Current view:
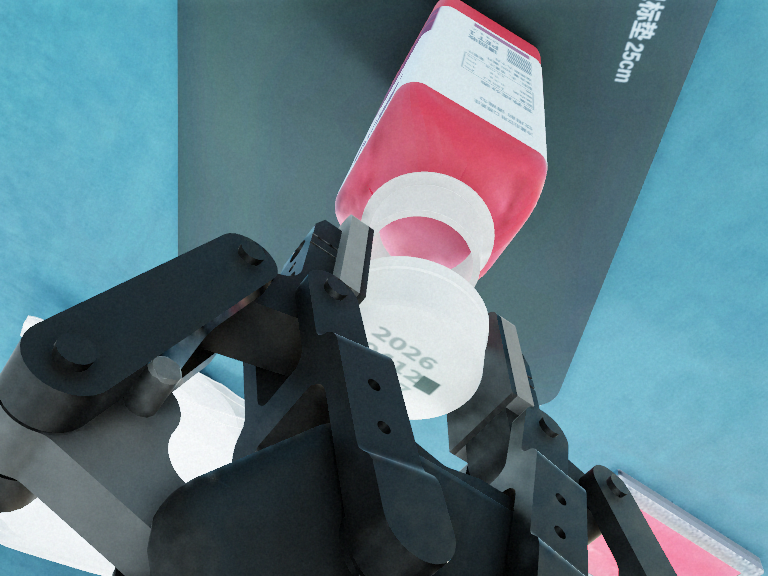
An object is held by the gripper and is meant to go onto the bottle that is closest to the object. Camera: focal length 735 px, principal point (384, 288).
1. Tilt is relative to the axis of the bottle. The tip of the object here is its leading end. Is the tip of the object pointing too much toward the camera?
Yes

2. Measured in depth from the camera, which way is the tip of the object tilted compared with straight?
Toward the camera
